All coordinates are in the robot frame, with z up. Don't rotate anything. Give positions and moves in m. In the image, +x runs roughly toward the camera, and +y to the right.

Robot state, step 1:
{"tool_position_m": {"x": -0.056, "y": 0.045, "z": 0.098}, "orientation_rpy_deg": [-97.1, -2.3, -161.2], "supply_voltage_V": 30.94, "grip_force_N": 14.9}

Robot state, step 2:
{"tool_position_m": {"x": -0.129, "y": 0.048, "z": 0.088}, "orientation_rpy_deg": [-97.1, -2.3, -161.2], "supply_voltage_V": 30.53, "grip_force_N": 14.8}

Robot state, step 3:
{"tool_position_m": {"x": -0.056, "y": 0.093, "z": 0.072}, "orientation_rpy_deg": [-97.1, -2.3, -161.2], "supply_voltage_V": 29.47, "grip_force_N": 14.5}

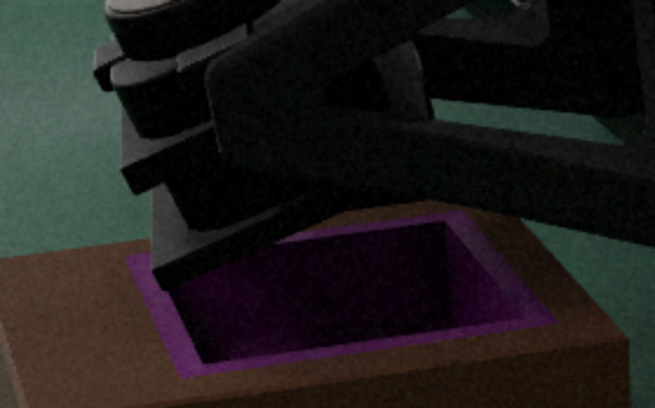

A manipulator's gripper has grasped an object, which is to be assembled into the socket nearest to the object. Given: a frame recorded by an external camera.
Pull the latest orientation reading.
[-97.1, -2.3, -161.2]
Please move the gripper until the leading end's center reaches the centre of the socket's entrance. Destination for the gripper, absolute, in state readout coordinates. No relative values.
{"x": -0.055, "y": 0.097, "z": 0.054}
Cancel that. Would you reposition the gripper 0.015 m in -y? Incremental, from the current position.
{"x": 0.000, "y": -0.015, "z": 0.000}
